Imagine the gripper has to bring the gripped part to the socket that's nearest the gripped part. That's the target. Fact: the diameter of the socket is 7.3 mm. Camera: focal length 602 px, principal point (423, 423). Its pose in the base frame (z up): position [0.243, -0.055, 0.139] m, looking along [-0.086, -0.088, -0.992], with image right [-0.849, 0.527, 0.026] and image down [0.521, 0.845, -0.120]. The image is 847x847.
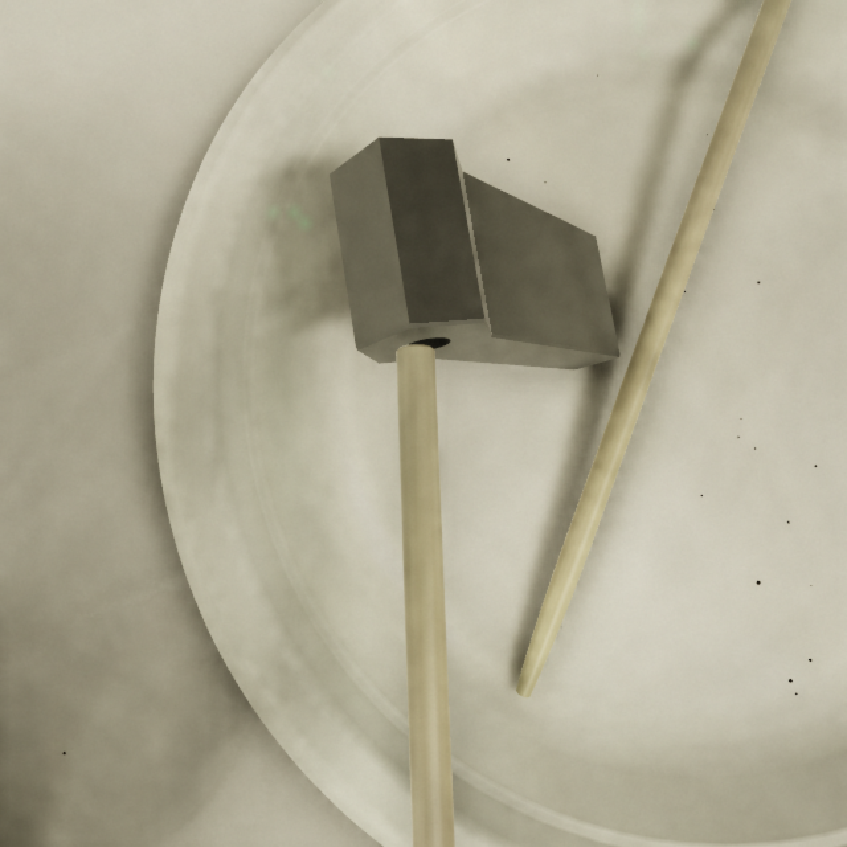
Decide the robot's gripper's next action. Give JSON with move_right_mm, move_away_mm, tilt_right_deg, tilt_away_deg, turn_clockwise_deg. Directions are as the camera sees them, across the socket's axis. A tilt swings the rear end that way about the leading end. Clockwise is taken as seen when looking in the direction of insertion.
{"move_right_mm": 1.9, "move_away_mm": 8.8, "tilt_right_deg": 7, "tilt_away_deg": 0, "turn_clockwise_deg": 0}

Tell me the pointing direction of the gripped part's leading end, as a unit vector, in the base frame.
[-0.50, -0.87, 0.01]

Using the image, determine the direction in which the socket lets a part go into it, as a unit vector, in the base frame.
[-0.38, -0.92, 0.00]

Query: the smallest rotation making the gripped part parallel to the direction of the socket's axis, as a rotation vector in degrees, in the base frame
[0, 0, 7]

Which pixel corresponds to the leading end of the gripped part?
(415, 348)

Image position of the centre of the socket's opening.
(427, 344)

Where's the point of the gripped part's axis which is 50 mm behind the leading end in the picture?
(428, 718)

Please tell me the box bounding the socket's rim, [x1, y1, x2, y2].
[404, 337, 450, 351]

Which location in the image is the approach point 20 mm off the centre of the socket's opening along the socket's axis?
(448, 471)

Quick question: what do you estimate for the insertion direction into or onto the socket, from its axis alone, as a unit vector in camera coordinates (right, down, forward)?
[-0.16, -0.98, 0.11]

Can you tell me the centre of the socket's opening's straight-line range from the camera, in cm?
9.5 cm

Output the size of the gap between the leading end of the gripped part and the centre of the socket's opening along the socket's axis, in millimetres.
2 mm

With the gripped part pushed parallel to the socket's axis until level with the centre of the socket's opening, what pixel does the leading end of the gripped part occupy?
(412, 332)
